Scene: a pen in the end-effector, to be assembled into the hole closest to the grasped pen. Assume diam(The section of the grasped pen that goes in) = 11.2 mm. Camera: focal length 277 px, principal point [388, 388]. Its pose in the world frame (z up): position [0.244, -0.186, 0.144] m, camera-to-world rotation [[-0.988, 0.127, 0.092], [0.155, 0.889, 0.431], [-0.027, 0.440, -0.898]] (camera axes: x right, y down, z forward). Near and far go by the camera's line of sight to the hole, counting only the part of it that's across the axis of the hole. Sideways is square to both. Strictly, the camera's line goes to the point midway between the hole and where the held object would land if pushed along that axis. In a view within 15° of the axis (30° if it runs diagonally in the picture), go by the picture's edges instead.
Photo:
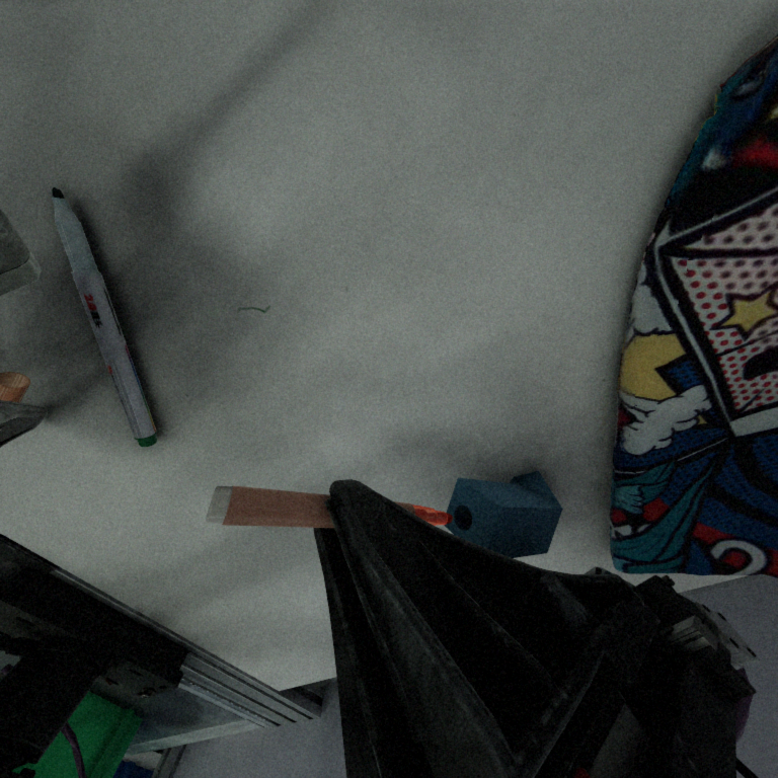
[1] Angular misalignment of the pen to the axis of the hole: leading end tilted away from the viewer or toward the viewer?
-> Toward
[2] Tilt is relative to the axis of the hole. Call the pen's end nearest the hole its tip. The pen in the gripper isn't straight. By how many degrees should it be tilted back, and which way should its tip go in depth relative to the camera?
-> 4°, tip away from the camera
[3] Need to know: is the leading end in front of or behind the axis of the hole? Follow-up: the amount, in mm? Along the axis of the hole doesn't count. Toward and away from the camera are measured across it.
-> 0.1 mm in front
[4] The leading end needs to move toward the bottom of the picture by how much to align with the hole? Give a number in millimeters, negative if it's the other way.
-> -0.3
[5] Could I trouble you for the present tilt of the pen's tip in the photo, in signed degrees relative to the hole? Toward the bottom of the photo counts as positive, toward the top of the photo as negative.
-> +3°
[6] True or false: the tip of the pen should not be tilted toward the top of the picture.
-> False
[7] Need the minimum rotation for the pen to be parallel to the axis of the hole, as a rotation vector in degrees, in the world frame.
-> [-2, -4, -2]
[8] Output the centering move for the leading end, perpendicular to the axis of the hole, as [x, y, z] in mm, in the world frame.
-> [0.0, -0.1, -0.3]
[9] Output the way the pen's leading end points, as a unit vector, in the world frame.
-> [-0.76, 0.56, -0.32]
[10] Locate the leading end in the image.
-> [452, 518]
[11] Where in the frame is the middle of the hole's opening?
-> [462, 517]
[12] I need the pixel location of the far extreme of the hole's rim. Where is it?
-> [454, 517]
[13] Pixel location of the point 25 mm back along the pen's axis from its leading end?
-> [411, 515]
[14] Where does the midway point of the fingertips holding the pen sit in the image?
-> [354, 497]
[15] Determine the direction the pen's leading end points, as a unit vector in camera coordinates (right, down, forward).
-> [0.85, 0.26, 0.46]
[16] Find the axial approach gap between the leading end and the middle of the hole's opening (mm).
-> 7.9
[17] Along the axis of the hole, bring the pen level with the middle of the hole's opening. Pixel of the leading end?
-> [463, 518]
